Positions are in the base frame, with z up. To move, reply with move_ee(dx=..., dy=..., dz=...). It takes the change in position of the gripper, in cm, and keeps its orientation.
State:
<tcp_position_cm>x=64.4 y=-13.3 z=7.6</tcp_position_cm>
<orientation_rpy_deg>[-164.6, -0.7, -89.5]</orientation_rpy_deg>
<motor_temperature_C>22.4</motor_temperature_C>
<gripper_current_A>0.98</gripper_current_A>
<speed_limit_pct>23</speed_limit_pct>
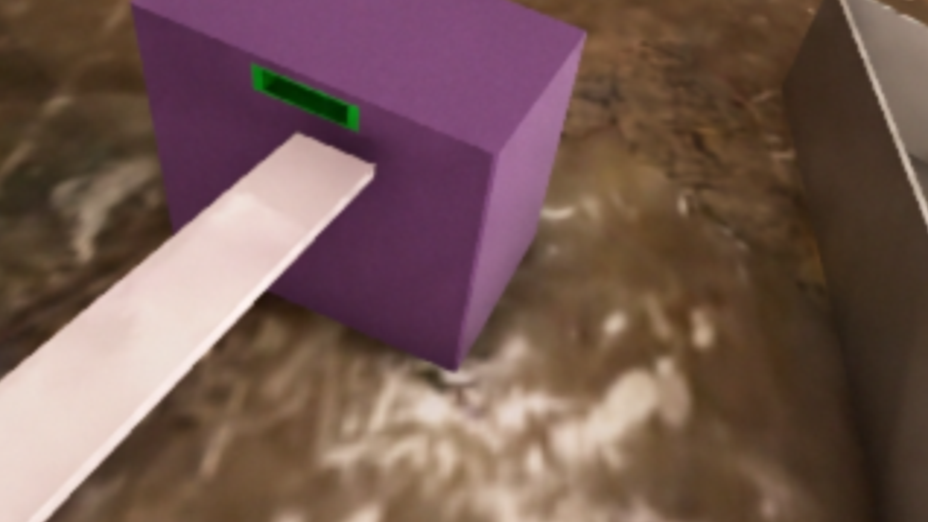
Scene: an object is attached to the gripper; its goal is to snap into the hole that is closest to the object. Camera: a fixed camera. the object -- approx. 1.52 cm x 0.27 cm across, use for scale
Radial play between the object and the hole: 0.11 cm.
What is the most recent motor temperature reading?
22.4 C
